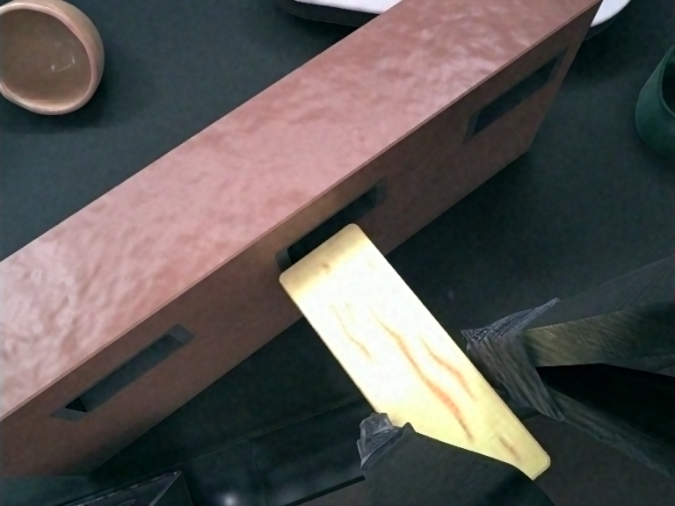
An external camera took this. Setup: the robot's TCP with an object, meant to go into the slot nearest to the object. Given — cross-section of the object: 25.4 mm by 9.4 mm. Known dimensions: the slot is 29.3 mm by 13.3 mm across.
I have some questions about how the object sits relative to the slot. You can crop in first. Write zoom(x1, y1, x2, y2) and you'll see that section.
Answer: zoom(170, 96, 580, 506)
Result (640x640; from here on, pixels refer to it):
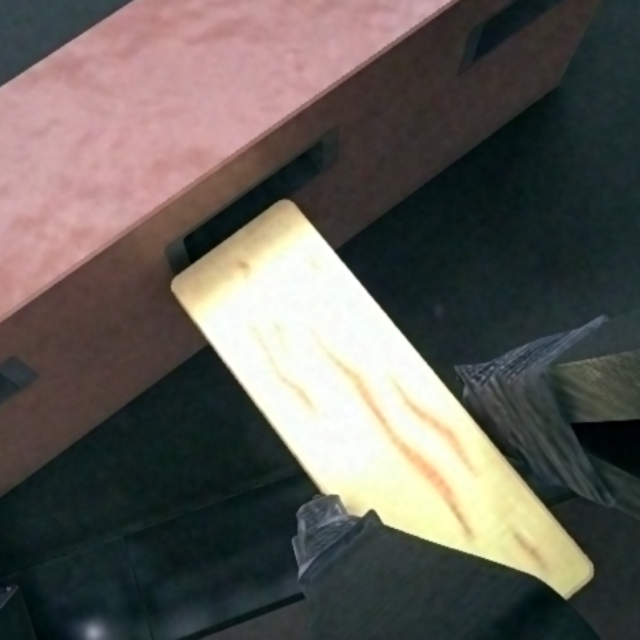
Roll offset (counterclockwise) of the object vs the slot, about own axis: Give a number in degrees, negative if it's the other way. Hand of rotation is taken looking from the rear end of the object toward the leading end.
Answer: +3
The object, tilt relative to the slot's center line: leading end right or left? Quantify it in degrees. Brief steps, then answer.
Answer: Leading end at [229, 245]
50 mm back along its center line: [417, 484]
If it were straight, that would be at [418, 483]
The difference has a component of 1.6 px left
At about 6.39 px/mm, that's 1.6 / 6.39 = 0.3 mm
Its rear end leans asin(0.3 / 50) = 0° that way
Answer: 0°
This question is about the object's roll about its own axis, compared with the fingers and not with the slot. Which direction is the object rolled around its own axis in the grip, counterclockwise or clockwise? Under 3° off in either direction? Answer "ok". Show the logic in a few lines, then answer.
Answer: Across its leading end, its midline runs from [170, 289] to [288, 203]
Square in the fingers, that would run from [169, 284] to [287, 208]
So it's rolled about 11° counterclockwise
Answer: Counterclockwise
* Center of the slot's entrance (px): [255, 203]
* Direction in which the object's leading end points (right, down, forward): [-0.60, -0.74, 0.30]
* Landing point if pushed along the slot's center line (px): [219, 233]
